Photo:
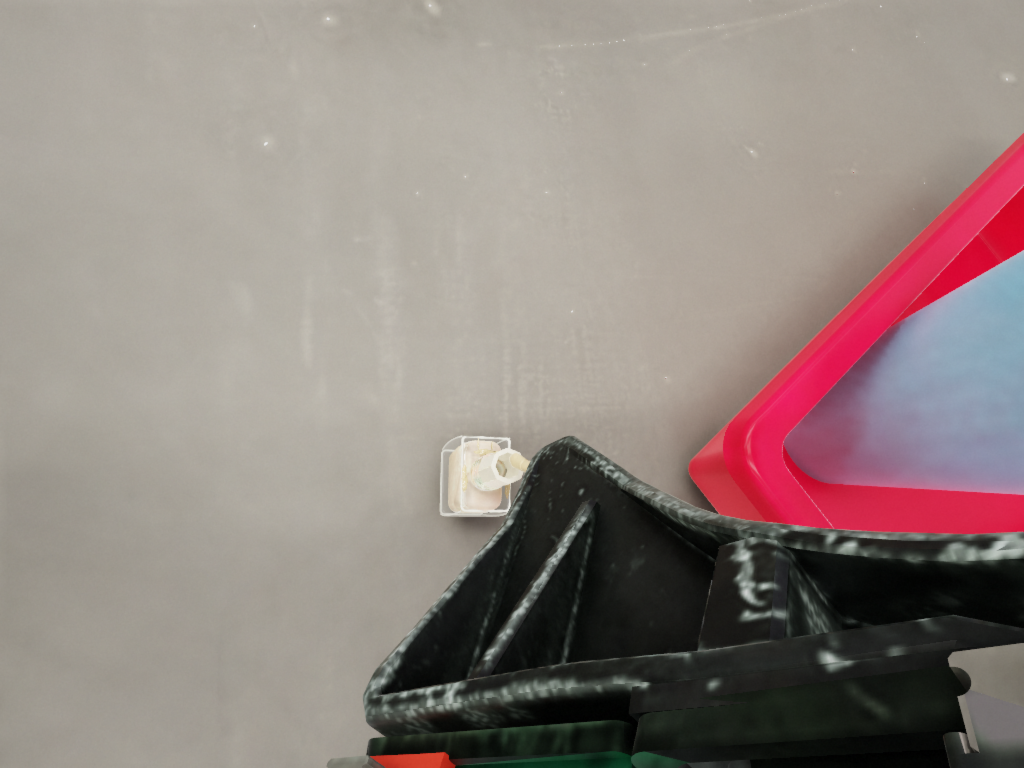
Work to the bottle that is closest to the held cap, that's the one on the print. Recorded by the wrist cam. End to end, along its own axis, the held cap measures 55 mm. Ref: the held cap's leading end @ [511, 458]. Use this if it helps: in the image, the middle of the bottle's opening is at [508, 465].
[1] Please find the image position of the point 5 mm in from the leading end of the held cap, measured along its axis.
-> [518, 462]
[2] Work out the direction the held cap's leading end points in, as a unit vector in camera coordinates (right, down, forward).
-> [-0.41, -0.12, 0.91]
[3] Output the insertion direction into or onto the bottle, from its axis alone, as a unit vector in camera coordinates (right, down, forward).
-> [-0.29, 0.22, 0.93]
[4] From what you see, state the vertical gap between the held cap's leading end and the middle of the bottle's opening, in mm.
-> 3.2 mm
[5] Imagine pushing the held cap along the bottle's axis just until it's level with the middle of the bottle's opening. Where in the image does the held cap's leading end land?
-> [508, 459]
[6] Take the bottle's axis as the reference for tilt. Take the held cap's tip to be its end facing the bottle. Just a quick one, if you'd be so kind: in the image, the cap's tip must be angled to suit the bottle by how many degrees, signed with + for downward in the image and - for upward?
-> +20.7°
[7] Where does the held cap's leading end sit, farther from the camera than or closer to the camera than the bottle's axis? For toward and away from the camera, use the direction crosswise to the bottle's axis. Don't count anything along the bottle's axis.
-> farther
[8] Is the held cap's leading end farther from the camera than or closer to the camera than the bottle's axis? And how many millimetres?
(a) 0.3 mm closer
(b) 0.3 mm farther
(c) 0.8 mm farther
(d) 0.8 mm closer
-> c
